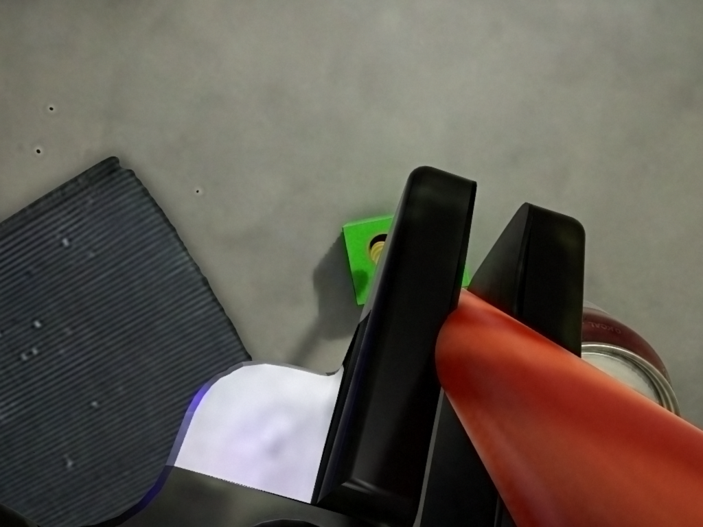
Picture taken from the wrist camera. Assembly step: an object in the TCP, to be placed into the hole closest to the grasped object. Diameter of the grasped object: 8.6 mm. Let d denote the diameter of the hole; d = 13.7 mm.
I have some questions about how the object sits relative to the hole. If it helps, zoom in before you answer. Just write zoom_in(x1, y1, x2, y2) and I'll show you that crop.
zoom_in(320, 190, 420, 290)
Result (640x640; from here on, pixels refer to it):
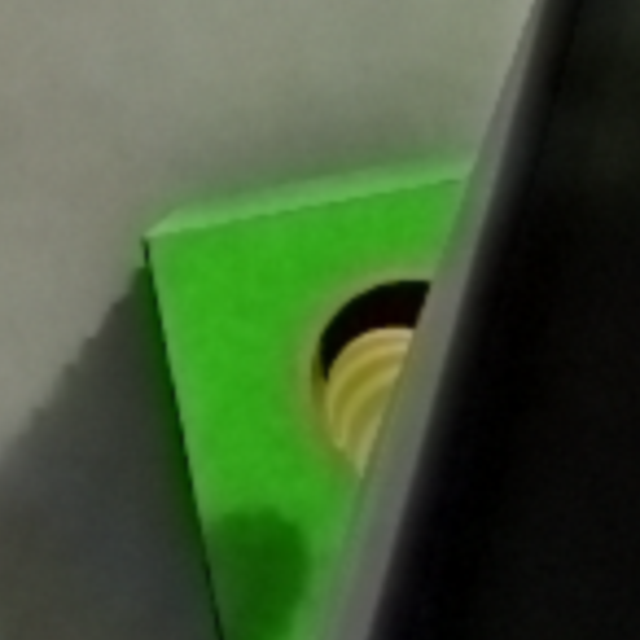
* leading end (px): (393, 395)
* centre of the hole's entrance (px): (410, 380)
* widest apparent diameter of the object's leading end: 137 px
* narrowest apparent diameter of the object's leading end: 136 px
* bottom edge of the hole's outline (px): (410, 479)
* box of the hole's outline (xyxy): [310, 280, 511, 479]
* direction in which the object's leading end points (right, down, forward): [0.00, -0.07, 1.00]
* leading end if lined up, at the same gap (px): (406, 416)
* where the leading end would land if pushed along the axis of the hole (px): (398, 360)

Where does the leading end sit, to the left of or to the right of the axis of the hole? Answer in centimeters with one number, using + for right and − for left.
-0.08

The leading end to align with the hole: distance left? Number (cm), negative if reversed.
-0.08

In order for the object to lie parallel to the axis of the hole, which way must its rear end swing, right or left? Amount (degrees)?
Hard to tell from this view: somewhere between 50.0° left and 26.0° right. I'd look again from closer, or from another side.

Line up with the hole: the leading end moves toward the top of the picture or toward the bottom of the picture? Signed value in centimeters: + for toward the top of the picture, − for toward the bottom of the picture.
-0.13

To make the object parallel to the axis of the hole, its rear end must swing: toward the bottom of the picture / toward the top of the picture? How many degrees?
Unclear from this view: probably between 61.0° up and 15.0° down. I'd look again from closer, or from another side.
